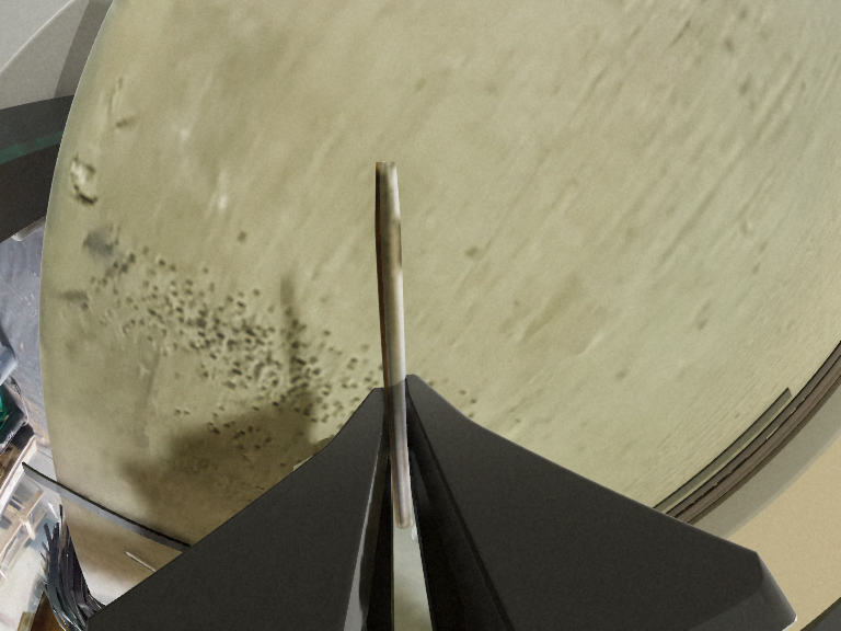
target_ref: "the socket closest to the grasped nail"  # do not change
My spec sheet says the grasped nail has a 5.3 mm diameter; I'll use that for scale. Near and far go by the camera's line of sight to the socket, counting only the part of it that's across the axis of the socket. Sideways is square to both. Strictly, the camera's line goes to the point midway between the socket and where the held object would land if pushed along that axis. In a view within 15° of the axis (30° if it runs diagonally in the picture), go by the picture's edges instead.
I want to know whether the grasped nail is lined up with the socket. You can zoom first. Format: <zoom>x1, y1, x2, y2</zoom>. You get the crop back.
<zoom>310, 430, 480, 600</zoom>
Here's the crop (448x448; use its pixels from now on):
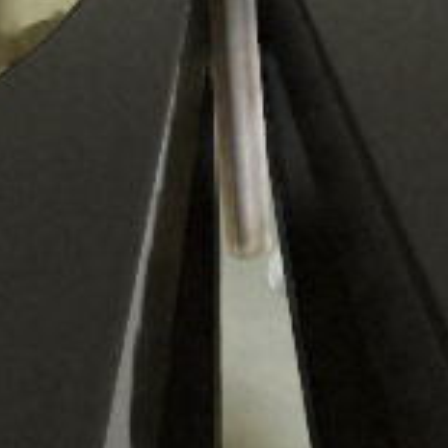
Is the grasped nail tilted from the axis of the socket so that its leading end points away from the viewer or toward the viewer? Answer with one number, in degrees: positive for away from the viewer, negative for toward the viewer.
-2
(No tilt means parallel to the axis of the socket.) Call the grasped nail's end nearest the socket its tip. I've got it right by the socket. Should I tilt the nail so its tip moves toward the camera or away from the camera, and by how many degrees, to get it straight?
Tip away from the camera, 2°
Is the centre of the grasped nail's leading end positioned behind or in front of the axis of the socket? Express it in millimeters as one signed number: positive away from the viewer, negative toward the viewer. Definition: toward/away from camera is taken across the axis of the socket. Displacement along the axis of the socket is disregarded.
-1.7
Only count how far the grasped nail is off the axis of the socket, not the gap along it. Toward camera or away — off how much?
1.7 mm toward the camera.
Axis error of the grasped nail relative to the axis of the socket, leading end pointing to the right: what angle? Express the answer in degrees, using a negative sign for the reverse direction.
-15
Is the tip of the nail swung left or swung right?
It's swung left.
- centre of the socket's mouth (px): (304, 268)
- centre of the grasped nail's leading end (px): (247, 246)
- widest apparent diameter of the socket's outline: 75 px
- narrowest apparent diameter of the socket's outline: 63 px
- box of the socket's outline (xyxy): [268, 236, 341, 301]
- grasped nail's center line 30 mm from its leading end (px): (234, 57)
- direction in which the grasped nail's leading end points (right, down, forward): [0.01, 0.91, 0.41]
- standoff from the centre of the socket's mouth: 13.8 mm
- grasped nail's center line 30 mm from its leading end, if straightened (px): (161, 97)
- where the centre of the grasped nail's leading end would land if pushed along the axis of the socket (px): (277, 295)
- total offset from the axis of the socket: 4.8 mm
